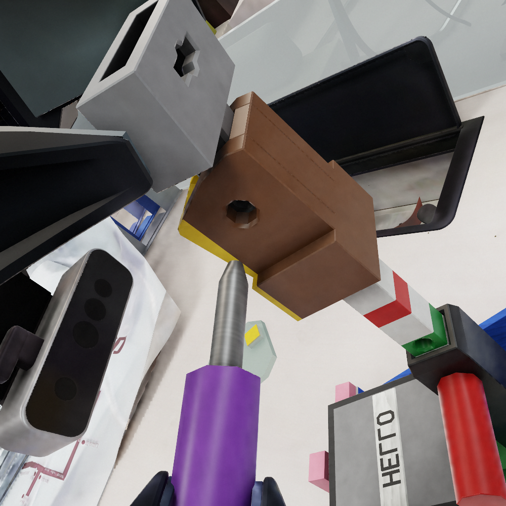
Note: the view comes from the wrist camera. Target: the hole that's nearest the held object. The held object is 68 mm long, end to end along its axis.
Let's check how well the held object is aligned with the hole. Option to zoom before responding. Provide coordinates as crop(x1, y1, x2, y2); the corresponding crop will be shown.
crop(90, 170, 310, 390)
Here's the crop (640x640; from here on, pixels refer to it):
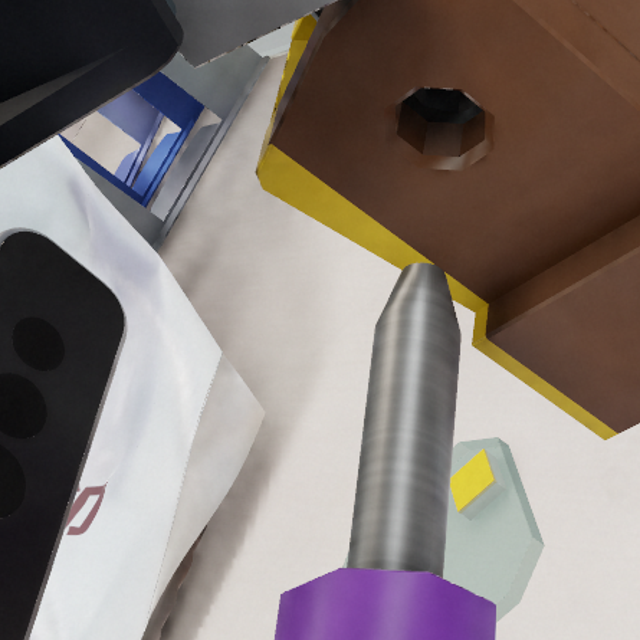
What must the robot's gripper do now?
Tilt the held object's rear end 2 deg left and 6 deg closer to the camera, pivoting on its leading end. Move the held object 9 mm closer to the camera. Then push it straight in.
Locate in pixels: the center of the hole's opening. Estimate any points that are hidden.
(439, 128)
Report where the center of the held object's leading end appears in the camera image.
(423, 273)
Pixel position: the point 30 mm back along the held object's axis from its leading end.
(390, 614)
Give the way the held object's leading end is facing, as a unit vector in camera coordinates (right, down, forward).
[0.06, -0.79, 0.60]
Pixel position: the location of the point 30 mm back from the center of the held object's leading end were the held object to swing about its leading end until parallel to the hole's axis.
(378, 591)
